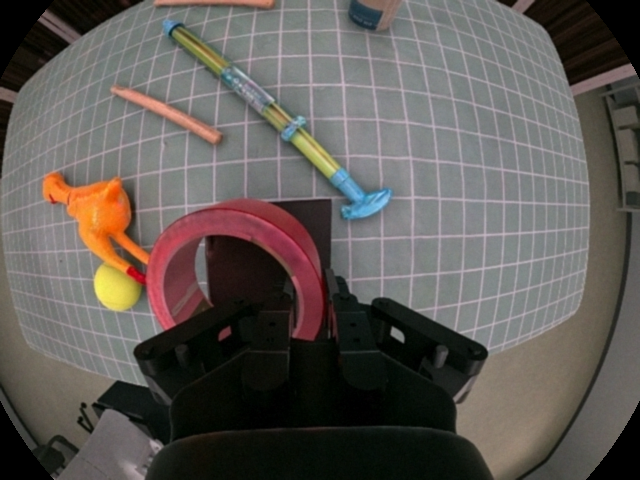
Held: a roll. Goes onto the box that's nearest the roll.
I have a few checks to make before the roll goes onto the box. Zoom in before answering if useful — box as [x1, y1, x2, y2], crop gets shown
[60, 140, 350, 430]
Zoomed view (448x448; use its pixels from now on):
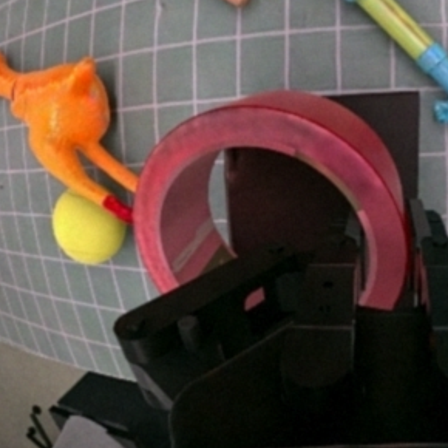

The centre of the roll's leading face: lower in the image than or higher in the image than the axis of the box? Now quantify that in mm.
higher, 6.2 mm

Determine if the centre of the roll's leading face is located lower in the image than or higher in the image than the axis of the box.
higher

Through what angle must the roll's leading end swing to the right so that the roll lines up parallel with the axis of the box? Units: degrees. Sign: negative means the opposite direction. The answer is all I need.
+0.2

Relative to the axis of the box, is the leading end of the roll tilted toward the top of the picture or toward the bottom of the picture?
up

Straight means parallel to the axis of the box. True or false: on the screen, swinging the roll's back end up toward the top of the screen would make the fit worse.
False

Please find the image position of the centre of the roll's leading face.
(287, 207)

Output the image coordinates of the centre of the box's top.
(317, 212)

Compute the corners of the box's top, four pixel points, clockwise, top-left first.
(221, 95), (420, 94), (415, 316), (236, 309)

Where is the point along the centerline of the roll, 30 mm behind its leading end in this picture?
(270, 238)

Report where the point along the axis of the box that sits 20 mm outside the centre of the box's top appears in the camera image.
(310, 224)

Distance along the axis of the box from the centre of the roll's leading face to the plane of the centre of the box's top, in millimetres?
Can't tell exactly at this size: about 5 to 25 mm. A closer look would help.

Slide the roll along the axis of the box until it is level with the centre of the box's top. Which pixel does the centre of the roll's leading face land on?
(293, 200)

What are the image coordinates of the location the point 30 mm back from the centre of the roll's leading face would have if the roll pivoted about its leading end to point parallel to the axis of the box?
(269, 225)
